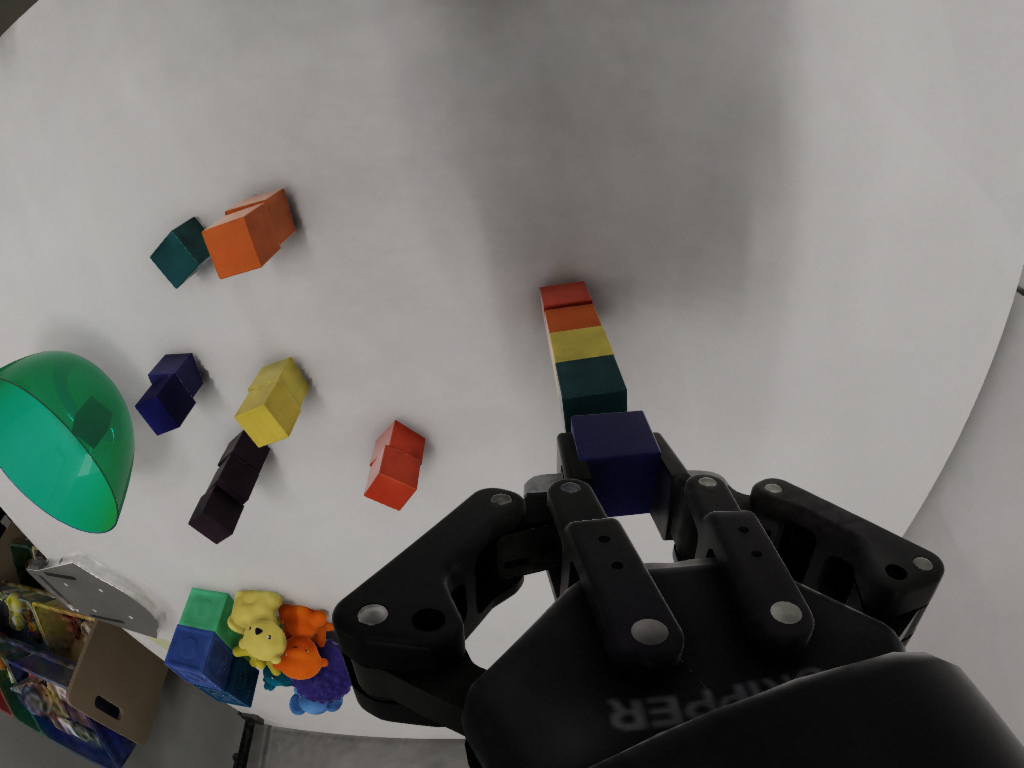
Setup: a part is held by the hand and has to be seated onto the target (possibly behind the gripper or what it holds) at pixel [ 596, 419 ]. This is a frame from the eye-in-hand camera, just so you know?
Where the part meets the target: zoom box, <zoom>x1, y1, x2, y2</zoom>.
<zoom>490, 290, 730, 530</zoom>
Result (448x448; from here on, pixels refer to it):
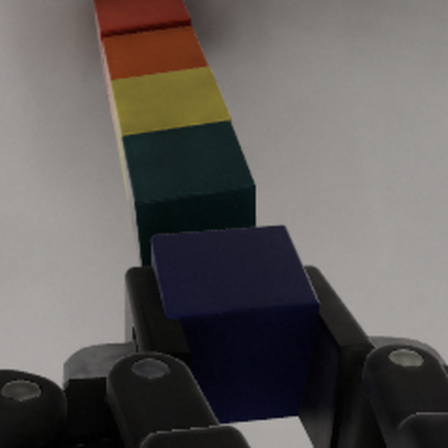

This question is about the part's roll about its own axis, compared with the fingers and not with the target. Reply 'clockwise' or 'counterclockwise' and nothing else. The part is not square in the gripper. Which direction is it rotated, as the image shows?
counterclockwise

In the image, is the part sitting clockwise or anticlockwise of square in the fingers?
anticlockwise

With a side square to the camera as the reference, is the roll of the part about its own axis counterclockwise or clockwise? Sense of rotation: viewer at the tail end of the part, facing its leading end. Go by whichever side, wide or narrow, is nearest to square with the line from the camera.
Clockwise

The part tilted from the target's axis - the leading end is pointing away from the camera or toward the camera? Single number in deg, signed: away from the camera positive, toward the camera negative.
+8

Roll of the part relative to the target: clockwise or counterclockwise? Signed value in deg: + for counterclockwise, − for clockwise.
-4

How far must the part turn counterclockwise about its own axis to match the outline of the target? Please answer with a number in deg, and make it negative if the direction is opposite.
+4

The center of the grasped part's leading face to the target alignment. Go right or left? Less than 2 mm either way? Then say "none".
none

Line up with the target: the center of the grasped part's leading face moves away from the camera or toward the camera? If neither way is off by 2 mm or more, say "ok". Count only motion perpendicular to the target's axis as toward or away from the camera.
Away

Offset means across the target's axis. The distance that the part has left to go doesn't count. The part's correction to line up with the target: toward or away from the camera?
Away
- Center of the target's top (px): (198, 241)
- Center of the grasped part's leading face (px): (217, 284)
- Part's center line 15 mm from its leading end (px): (231, 332)
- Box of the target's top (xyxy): [133, 184, 257, 294]
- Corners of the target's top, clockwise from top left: (133, 202), (257, 184), (257, 276), (143, 294)
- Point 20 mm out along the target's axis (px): (216, 306)
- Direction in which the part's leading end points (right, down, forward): [0.00, -0.47, 0.88]
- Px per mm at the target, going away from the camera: 3.5
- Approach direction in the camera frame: [-0.04, -0.58, 0.81]
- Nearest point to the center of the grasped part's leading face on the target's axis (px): (215, 305)
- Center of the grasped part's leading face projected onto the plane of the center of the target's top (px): (199, 220)
